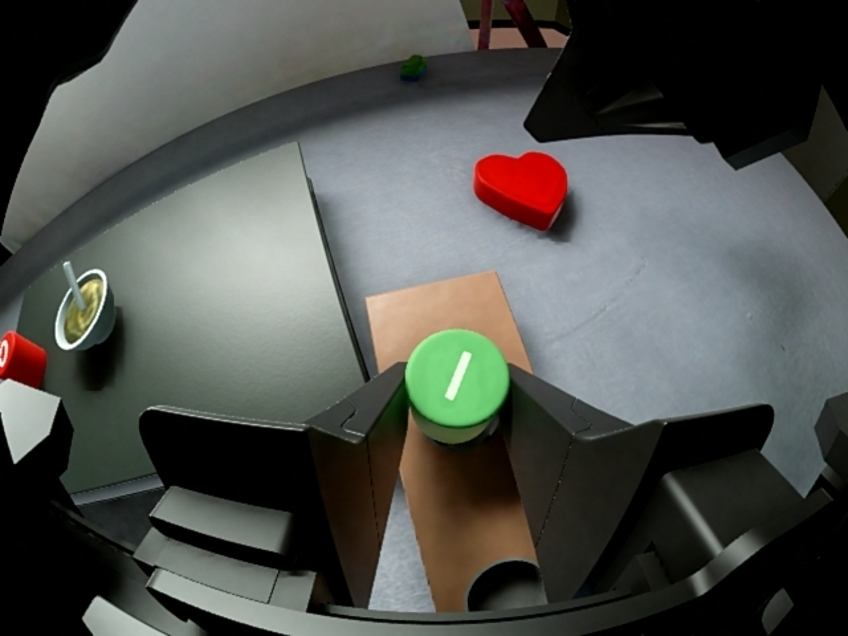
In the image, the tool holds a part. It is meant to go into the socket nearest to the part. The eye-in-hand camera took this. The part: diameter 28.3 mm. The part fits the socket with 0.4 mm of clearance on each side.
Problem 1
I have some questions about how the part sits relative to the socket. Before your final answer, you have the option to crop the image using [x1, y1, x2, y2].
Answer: [380, 320, 540, 480]
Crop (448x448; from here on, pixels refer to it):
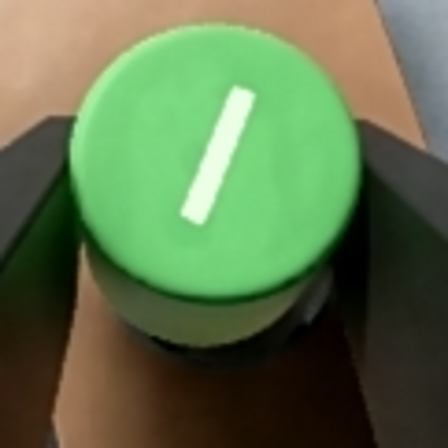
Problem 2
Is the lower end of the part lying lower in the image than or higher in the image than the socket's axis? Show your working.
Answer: Leading end at (200, 231), socket at (221, 245)
Gap along the axis ≈ 3.3 mm
Pushed straight in, it lands at (198, 237)
Its miss has a component of 8.4 px up in the image
Scale that way ≈ 7.86 px/mm
Offset = 8.4 / 7.86 = 1.1 mm
So: higher
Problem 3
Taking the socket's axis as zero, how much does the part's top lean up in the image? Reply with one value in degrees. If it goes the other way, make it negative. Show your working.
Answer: Leading end at (200, 231)
20 mm back along its center line: (212, 181)
If it were straight, that would be at (211, 190)
The difference has a component of 8.9 px up in the image
At about 9.48 px/mm, that's 8.9 / 9.48 = 0.9 mm
Its top leans asin(0.9 / 20) = 3° that way, so its leading end points down in the image
So: +3
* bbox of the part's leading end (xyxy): [83, 122, 315, 347]
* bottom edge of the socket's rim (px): (224, 362)
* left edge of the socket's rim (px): (104, 246)
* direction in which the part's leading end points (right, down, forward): [0.01, 0.48, 0.88]
